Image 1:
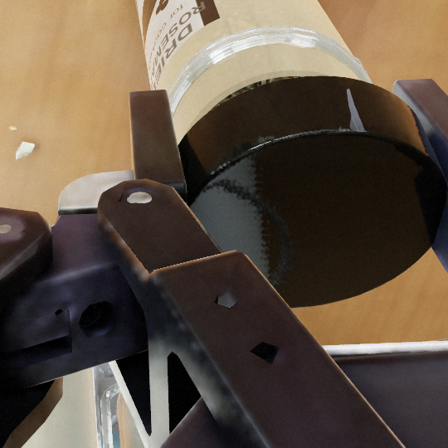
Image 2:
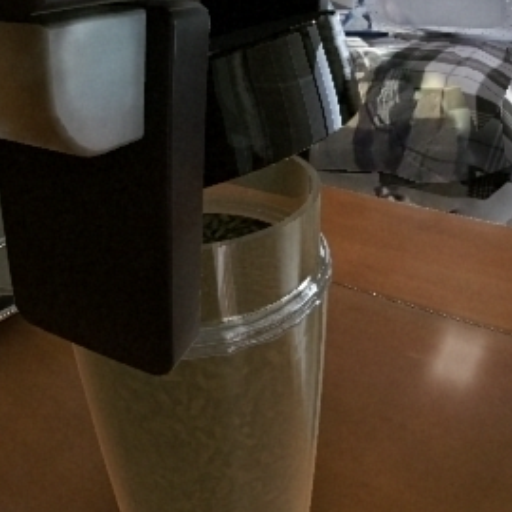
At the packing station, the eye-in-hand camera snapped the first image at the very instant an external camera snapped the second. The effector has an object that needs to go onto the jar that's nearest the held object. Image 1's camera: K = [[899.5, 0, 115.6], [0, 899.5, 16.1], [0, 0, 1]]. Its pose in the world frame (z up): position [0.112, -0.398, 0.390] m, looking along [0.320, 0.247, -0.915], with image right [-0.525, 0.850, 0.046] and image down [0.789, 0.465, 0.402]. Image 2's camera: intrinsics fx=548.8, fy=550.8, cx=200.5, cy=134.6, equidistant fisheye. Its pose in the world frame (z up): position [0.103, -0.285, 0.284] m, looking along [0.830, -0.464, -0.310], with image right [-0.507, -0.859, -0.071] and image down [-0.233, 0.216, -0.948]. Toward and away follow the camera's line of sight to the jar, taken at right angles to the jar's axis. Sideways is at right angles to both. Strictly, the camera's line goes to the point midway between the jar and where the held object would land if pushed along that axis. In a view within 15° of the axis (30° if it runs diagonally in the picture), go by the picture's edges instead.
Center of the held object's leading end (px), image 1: [295, 171]
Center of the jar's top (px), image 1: [283, 166]
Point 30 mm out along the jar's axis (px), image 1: [326, 277]
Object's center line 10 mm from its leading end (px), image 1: [309, 217]
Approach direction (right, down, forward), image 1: [-0.05, -0.40, 0.91]
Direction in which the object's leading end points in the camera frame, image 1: [-0.06, -0.62, 0.79]
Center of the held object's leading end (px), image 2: [203, 140]
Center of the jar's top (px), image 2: [185, 183]
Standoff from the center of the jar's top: 7.1 mm
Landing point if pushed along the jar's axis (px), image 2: [207, 187]
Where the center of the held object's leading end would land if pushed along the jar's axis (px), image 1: [286, 149]
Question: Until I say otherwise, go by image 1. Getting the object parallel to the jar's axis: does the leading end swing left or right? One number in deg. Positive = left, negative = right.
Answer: +5
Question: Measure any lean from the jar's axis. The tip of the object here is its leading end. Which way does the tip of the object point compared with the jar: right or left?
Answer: Right
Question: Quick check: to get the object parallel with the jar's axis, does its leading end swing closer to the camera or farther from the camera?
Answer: Farther
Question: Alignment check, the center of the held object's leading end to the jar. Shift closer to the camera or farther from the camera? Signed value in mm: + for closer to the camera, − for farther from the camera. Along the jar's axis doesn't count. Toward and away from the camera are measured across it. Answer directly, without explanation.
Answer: -3.3
